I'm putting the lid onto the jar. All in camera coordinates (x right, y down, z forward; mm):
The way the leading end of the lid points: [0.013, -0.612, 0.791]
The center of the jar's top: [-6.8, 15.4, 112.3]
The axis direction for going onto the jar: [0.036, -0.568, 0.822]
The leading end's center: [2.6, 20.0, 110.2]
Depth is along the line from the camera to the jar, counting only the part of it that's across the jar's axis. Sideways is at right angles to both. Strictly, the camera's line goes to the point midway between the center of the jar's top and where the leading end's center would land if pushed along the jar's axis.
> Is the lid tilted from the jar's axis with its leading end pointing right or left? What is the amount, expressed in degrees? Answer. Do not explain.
Left, 1.5 degrees

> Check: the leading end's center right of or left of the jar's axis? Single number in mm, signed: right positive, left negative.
10

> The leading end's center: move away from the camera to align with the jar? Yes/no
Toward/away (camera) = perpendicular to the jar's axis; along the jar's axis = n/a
No

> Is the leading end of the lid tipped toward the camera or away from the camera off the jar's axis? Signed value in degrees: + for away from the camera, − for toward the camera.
-3.0
